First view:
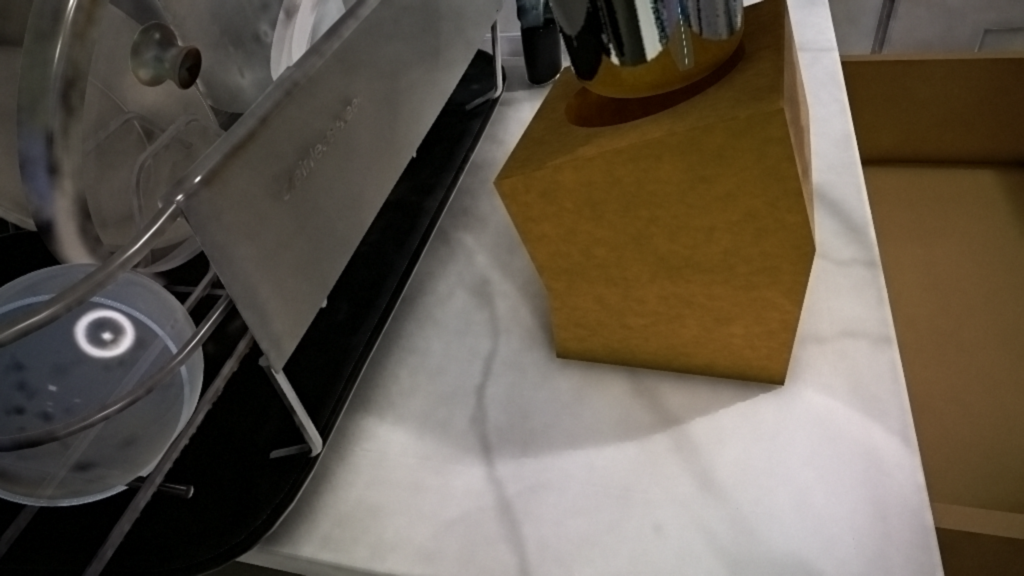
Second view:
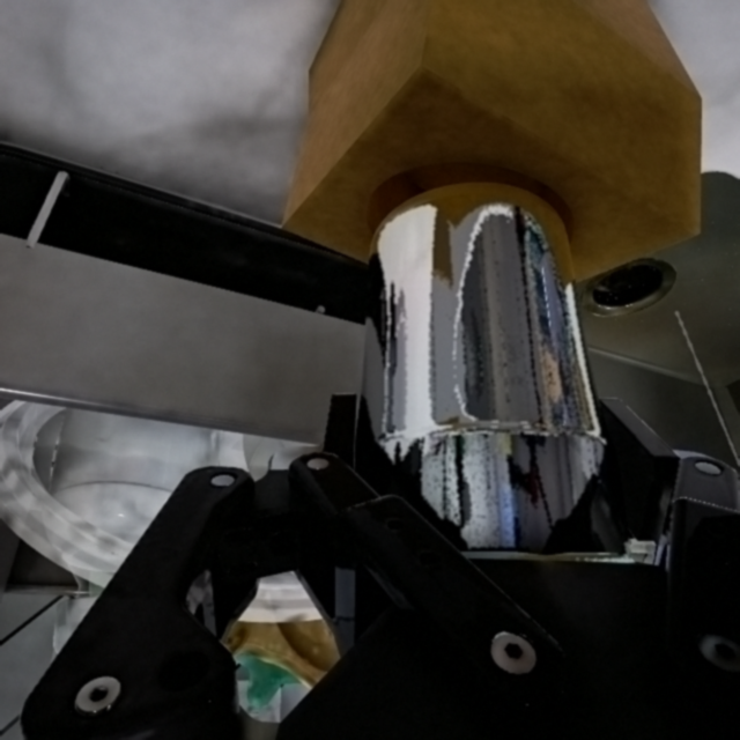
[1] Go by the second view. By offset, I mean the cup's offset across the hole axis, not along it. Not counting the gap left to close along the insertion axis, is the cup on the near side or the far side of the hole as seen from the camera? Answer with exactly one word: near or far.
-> near
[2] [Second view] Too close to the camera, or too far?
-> Too close.
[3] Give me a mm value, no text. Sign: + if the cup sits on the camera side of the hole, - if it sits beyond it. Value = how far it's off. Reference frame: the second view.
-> 4.8
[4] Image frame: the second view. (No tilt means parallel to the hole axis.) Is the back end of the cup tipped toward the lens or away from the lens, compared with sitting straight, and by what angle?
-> Toward the lens, 3°
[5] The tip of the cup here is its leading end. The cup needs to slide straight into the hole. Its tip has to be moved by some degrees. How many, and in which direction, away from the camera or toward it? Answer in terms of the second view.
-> 3 degrees, toward the camera.
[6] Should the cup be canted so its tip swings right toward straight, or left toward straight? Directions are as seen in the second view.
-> Right
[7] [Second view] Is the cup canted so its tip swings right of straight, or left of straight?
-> Left
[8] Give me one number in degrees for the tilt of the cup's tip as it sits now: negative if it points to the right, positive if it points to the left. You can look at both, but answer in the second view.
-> +10°
